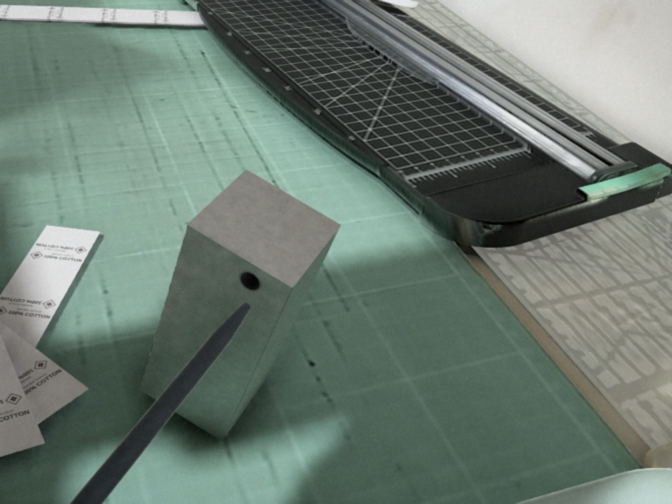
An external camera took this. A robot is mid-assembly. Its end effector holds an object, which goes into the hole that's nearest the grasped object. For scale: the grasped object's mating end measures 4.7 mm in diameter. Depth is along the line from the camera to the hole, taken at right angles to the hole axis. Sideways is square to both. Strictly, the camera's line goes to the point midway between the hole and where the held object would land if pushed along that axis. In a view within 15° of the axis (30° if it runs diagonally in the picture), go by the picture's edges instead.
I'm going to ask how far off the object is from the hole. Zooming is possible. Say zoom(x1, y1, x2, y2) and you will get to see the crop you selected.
zoom(160, 220, 340, 400)
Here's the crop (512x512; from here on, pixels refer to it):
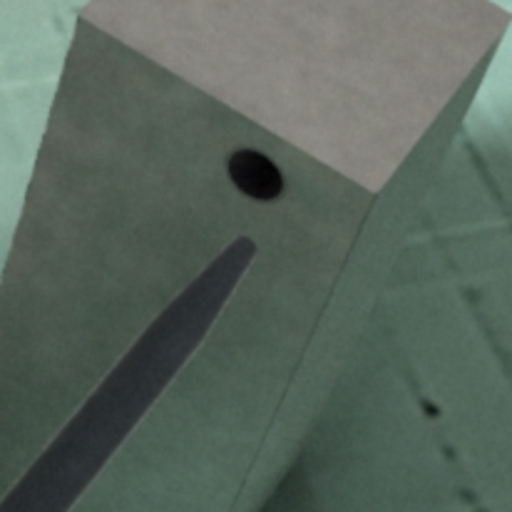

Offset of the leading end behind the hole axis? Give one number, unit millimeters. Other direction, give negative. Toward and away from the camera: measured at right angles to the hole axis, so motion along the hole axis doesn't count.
-5.5

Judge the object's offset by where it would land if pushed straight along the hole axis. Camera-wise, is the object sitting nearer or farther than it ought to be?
nearer
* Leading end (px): [245, 247]
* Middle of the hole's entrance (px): [255, 175]
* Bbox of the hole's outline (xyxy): [228, 149, 282, 200]
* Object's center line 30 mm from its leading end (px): [62, 472]
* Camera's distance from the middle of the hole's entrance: 20.3 cm
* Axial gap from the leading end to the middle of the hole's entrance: 12.6 mm
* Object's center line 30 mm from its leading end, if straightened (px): [61, 470]
